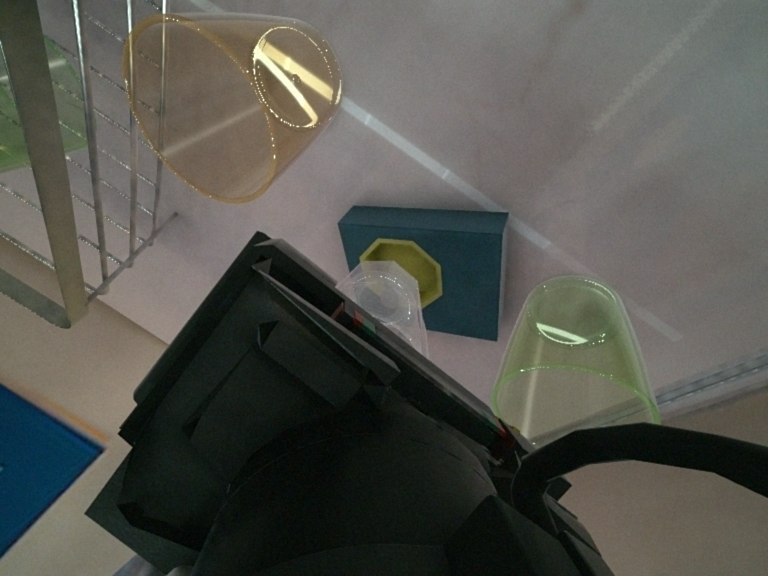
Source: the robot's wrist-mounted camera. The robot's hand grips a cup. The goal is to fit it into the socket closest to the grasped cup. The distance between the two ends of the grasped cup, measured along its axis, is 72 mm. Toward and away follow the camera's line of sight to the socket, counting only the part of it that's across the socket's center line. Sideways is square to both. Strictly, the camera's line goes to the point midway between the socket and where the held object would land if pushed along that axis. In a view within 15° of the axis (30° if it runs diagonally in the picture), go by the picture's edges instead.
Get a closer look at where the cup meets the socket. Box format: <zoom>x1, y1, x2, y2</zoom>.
<zoom>300, 180, 470, 350</zoom>
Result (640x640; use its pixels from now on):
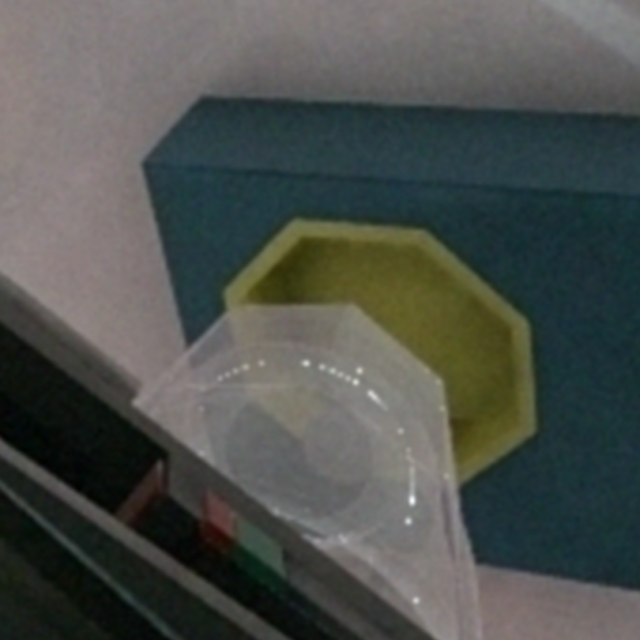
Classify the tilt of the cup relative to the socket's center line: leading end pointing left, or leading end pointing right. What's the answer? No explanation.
Left
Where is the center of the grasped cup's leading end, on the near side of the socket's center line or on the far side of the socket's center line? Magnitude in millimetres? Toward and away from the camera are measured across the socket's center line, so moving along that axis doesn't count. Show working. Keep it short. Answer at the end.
Leading end at [305, 434], socket at [377, 360]
Gap along the axis ≈ 26.1 mm
Pushed straight in, it lands at [362, 338]
Its miss has a component of 12.1 px to the near side
Scale that way ≈ 4.33 px/mm
Offset = 12.1 / 4.33 = 2.8 mm
Answer: 2.8 mm to the near side
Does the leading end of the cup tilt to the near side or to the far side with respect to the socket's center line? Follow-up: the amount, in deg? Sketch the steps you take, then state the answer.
If it were straight, the cup would be seen about 47° from end-on
It's seen about 29° from end-on
Its tail end leans 47 - 29 = 18° to the near side, so its leading end points to the far side
Answer: 18 degrees to the far side
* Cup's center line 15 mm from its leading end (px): [290, 480]
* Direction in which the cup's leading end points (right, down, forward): [0.15, -0.43, 0.89]
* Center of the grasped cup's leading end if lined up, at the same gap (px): [322, 458]
